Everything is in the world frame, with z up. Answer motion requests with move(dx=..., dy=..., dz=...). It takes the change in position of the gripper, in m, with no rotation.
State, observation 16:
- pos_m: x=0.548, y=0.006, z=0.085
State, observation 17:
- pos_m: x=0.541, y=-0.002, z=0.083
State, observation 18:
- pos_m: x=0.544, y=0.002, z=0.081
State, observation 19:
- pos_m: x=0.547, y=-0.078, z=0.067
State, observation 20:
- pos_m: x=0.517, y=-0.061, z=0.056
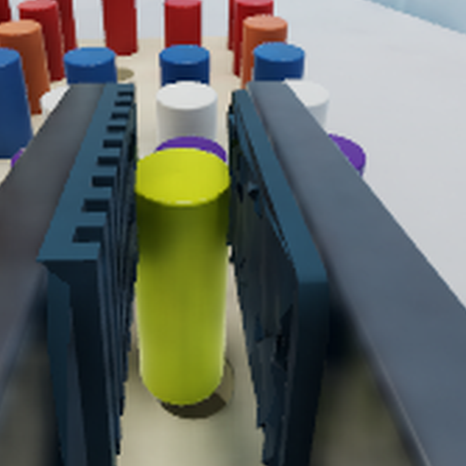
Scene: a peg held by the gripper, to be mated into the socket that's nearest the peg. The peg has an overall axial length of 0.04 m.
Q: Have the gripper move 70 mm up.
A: move(dx=0.000, dy=0.000, dz=0.070)
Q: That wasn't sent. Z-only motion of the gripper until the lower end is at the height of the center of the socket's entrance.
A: move(dx=0.000, dy=0.000, dz=0.000)
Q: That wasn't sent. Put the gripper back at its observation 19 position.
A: move(dx=0.030, dy=-0.017, dz=0.011)
